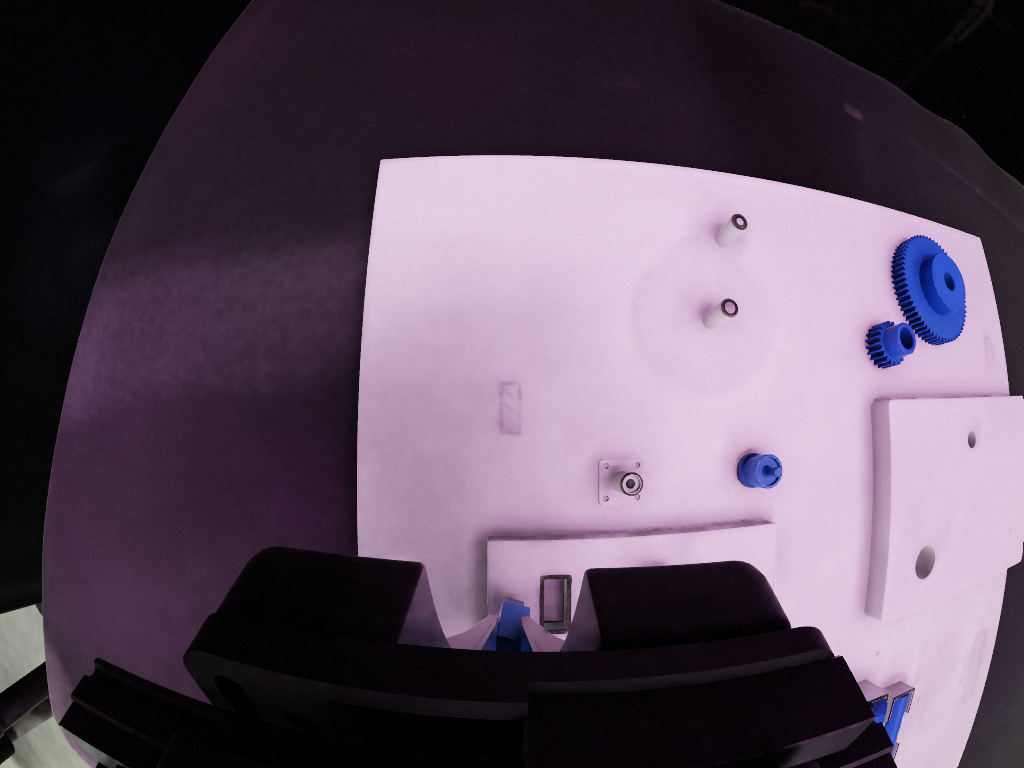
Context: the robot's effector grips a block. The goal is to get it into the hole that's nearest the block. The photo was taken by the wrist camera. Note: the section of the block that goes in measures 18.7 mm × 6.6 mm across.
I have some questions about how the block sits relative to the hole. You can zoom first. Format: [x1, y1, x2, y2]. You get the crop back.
[400, 520, 610, 730]
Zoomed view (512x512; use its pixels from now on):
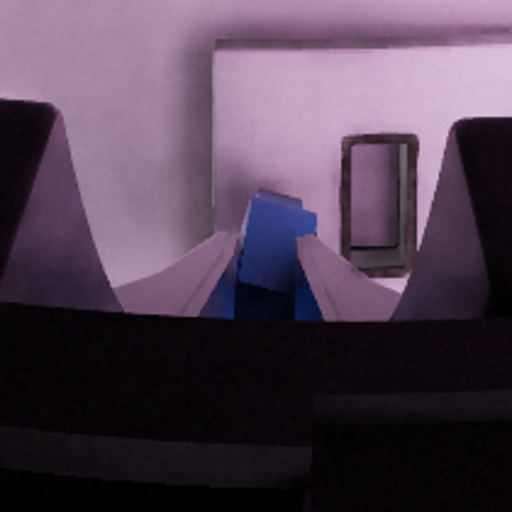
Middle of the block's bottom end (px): (263, 249)
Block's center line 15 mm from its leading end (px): (262, 287)
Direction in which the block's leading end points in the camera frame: [0.00, 0.14, 0.99]
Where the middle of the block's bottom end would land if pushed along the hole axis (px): (263, 240)

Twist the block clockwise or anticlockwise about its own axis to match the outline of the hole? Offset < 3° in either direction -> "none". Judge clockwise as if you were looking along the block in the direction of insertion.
Anticlockwise

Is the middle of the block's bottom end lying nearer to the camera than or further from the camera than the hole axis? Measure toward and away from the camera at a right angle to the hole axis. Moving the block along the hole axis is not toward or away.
Further
